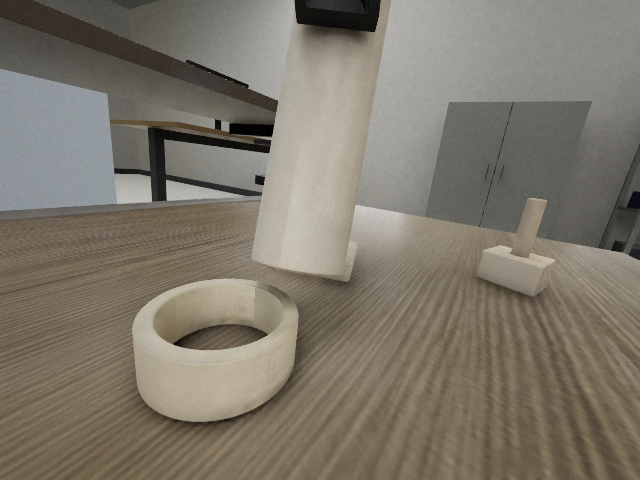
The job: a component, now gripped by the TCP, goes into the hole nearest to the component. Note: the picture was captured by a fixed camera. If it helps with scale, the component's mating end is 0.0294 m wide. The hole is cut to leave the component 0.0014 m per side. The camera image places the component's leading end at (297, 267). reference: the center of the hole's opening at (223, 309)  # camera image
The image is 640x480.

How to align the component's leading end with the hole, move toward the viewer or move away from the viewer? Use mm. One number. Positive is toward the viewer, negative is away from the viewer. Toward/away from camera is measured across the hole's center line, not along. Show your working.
Leading end at (297, 267), hole at (223, 309)
Gap along the axis ≈ 8.5 mm
Pushed straight in, it lands at (295, 291)
Its miss has a component of 18.7 px away from the viewer
Scale that way ≈ 1.63 px/mm
Offset = 18.7 / 1.63 = 11.5 mm
=> 11.5
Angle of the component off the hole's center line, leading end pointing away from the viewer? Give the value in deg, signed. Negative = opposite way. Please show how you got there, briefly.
If it were straight, the component would be seen about 68° from end-on
It's seen about 83° from end-on
Its tail end leans 83 - 68 = 15° away from the viewer, so its leading end points toward the viewer
=> -15
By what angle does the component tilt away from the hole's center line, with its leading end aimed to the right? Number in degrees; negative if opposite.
-6
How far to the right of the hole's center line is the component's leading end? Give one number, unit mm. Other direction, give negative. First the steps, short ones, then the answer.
Leading end at (297, 267), hole at (223, 309)
Gap along the axis ≈ 8.5 mm
Pushed straight in, it lands at (295, 291)
Its miss has a component of 70.2 px to the right
Scale that way ≈ 3.4 px/mm
Offset = 70.2 / 3.4 = 20.6 mm
=> 20.6
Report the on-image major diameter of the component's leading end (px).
94 px
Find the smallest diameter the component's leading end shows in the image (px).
11 px
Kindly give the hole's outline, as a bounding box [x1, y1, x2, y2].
[153, 283, 283, 348]
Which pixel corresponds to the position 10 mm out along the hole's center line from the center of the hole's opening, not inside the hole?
(224, 275)
